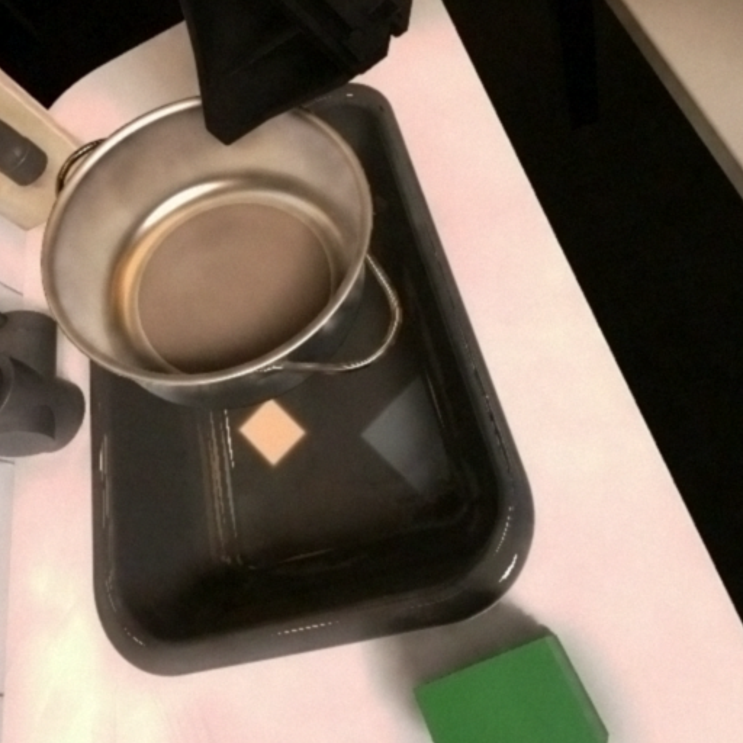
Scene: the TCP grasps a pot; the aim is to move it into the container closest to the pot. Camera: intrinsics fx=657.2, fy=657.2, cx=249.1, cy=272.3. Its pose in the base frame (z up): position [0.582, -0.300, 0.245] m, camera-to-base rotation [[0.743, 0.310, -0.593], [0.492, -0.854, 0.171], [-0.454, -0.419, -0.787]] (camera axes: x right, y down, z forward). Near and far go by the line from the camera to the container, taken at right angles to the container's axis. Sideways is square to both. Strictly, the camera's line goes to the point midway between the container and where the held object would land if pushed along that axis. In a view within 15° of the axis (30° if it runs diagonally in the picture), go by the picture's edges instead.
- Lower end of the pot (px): (232, 286)
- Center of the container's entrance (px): (253, 336)
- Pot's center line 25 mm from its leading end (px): (217, 257)
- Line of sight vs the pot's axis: 30.4°
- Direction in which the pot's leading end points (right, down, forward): [0.21, 0.47, 0.86]
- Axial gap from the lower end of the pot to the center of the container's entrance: 21.1 mm
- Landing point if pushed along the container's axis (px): (254, 305)
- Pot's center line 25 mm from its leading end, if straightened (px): (202, 260)
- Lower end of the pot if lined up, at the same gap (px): (230, 319)

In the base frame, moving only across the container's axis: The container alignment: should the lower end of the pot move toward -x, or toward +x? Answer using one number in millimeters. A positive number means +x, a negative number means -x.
7.8

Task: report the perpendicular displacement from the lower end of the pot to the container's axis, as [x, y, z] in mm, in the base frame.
[7.8, -13.0, 0.0]

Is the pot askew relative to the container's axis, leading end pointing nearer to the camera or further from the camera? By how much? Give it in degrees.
10.4° further

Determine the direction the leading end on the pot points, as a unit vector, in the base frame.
[-0.21, -0.15, -0.97]

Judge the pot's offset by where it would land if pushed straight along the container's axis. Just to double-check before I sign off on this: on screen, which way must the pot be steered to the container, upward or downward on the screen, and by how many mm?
Downward, 11.2 mm

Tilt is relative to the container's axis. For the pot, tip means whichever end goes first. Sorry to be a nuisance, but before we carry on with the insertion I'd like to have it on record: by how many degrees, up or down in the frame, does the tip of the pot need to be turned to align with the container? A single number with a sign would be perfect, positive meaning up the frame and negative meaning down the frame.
+11.0°

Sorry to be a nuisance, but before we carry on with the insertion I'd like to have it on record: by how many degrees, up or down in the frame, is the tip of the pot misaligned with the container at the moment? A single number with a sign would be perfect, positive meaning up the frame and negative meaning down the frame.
-11.0°

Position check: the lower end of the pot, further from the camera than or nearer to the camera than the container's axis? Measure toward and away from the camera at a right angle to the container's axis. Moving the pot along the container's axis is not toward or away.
Further

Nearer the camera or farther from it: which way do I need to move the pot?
Nearer the camera.
